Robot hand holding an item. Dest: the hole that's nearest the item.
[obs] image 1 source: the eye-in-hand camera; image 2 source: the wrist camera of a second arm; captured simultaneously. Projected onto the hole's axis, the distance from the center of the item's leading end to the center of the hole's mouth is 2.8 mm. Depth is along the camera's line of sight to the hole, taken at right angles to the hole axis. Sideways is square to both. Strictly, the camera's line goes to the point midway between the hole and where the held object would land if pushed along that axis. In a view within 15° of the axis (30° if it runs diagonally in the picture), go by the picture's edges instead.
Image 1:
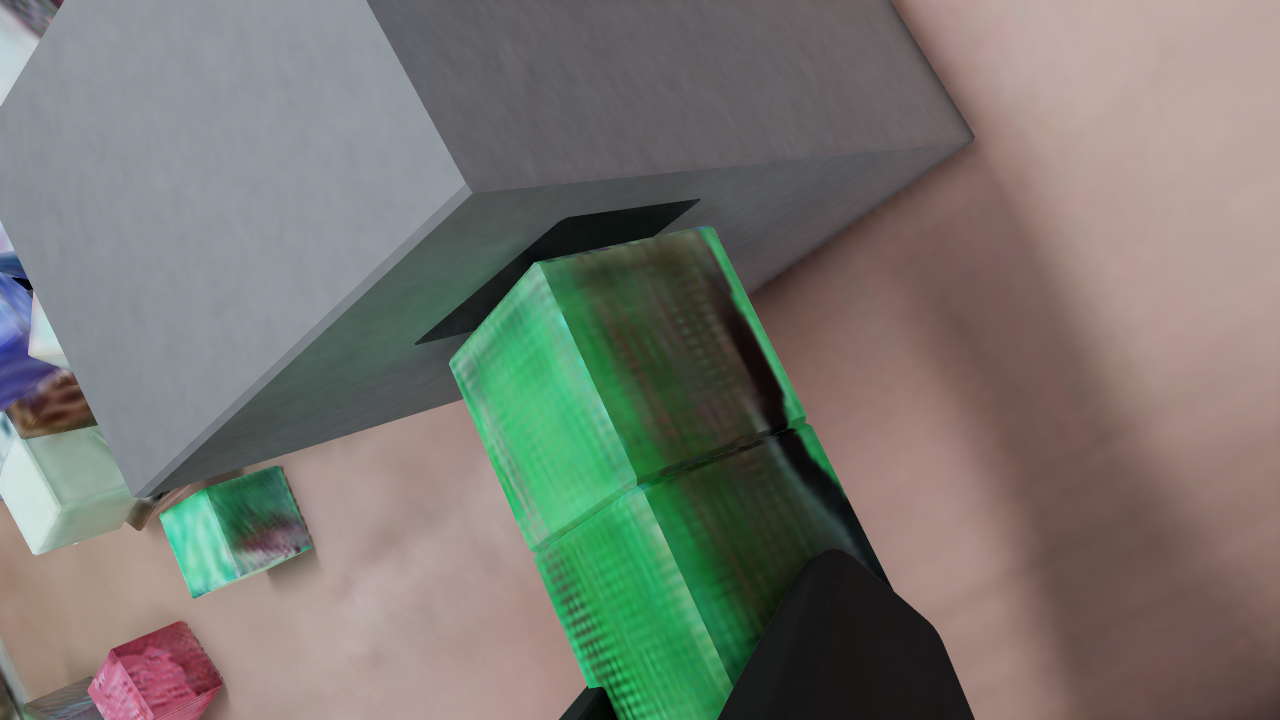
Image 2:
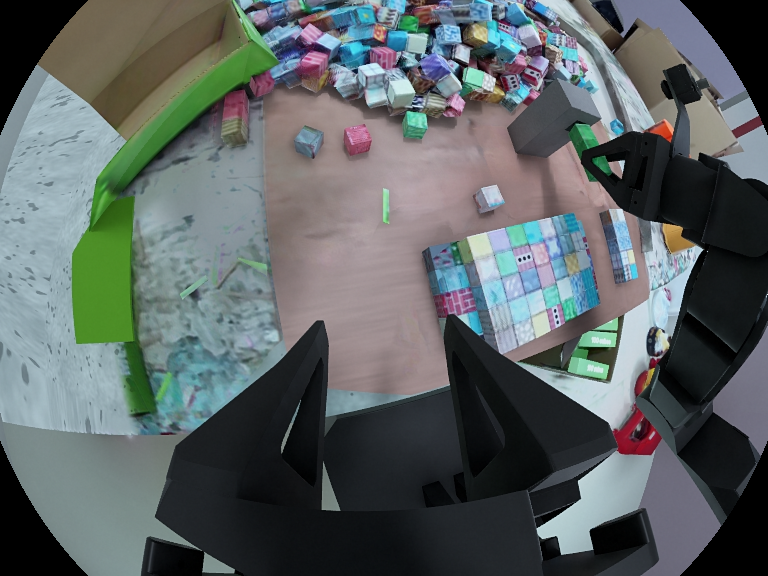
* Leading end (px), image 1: [577, 292]
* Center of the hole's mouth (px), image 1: [560, 270]
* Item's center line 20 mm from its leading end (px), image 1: [668, 489]
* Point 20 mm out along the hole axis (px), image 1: [664, 458]
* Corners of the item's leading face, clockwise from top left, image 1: [531, 260], [714, 221], [612, 317], [444, 361]
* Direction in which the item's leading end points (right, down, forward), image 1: [-0.42, -0.89, 0.20]
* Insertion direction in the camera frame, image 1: [-0.48, -0.87, 0.14]
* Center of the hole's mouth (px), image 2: [576, 127]
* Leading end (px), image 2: [578, 129]
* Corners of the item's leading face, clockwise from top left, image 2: [575, 123], [589, 124], [581, 134], [567, 134]
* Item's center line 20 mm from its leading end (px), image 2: [586, 144]
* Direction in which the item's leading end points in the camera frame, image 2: [-0.14, -0.98, 0.16]
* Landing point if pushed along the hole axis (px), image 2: [577, 127]
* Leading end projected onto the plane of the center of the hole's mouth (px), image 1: [562, 266]
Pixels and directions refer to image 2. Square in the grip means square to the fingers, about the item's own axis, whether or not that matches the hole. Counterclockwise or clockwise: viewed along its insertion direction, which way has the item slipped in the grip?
It has slipped counterclockwise in the grip.
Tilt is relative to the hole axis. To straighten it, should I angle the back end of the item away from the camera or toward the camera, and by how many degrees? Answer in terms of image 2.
Away from the camera, 4 degrees
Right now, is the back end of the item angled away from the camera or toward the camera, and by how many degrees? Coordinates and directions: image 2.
Toward the camera, 4 degrees
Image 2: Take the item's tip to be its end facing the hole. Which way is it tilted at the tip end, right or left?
left
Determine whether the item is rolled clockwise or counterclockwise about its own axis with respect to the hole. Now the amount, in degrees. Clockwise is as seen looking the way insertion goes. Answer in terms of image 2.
17 degrees counterclockwise
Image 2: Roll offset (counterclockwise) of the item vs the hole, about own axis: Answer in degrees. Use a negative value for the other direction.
17
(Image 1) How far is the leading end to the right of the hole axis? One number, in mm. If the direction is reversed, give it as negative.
0.4
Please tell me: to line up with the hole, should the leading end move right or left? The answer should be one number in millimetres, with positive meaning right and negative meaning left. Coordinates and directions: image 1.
-0.4
